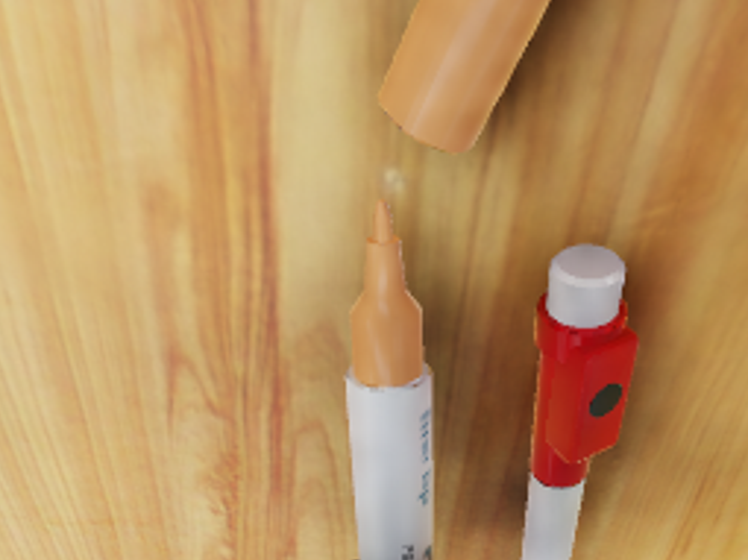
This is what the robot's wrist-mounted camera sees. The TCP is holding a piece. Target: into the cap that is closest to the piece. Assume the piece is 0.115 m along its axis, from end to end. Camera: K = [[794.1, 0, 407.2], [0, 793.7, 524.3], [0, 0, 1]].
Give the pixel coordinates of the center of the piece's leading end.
[381, 199]

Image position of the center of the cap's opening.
[425, 123]

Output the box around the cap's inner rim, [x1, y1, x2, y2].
[384, 95, 464, 151]

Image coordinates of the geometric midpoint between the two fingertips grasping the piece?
[397, 552]

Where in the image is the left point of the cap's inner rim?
[384, 99]

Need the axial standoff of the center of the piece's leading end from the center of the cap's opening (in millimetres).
11

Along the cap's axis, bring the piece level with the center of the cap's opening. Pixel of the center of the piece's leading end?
[418, 122]

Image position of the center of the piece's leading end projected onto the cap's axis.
[387, 200]

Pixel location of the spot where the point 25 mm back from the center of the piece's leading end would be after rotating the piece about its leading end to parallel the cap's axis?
[313, 343]

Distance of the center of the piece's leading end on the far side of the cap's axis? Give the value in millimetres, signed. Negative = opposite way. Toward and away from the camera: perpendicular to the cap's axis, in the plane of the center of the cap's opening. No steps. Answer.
-1

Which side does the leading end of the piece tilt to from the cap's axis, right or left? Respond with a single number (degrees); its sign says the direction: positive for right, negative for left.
-28

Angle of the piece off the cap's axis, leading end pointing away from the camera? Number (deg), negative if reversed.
8

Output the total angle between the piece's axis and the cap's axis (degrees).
30
